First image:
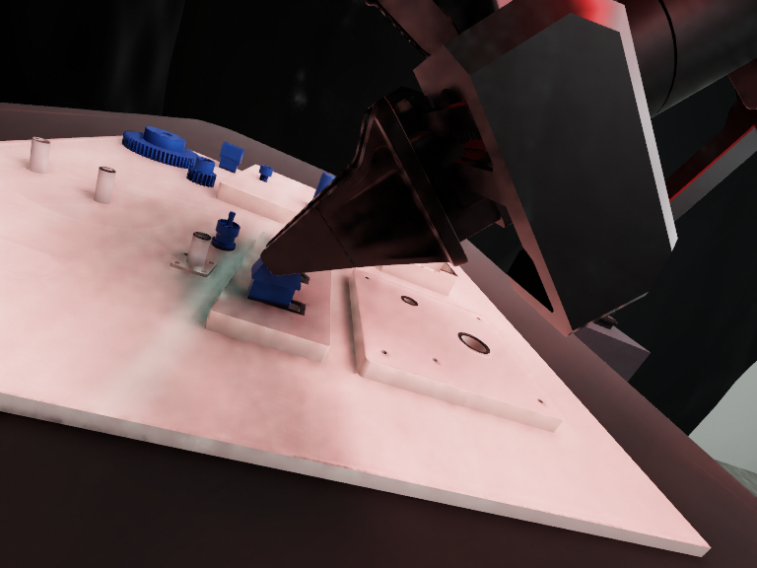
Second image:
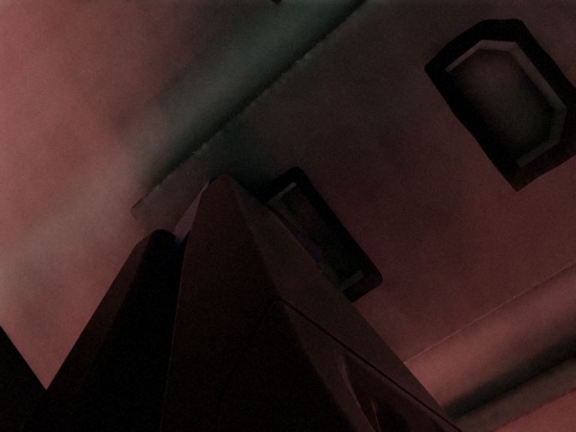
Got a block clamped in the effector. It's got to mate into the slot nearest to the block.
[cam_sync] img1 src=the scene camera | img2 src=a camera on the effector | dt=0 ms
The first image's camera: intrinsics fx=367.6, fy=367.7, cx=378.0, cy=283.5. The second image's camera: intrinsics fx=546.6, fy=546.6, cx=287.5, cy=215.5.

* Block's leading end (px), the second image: (272, 231)
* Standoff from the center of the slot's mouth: 1.0 mm
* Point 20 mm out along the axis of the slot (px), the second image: (274, 273)
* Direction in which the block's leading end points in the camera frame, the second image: [0.27, -0.18, 0.94]
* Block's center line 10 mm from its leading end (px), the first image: (275, 280)
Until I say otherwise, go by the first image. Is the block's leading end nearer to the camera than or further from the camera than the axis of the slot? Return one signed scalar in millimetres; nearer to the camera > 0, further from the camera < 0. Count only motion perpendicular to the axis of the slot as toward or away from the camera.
4.3
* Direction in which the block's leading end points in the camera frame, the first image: [-0.41, 0.86, 0.31]
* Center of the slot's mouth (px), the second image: (311, 241)
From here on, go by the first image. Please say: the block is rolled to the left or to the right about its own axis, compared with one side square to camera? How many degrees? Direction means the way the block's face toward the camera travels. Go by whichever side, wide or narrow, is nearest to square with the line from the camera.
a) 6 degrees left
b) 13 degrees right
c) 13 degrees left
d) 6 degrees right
b
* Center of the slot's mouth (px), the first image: (279, 301)
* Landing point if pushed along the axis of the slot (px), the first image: (267, 302)
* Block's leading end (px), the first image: (267, 300)
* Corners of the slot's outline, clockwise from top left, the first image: (260, 291), (300, 304), (299, 312), (257, 298)
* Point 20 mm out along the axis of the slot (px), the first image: (294, 263)
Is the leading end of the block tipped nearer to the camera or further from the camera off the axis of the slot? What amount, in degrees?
0 degrees
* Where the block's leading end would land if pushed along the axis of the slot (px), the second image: (274, 230)
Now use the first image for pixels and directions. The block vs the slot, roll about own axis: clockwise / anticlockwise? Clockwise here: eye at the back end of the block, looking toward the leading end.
Anticlockwise
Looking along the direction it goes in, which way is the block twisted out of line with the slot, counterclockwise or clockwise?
It's twisted 13° counterclockwise out of line.
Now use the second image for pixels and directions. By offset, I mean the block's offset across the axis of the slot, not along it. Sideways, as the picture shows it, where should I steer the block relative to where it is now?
Further right
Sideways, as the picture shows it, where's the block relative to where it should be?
Too far left
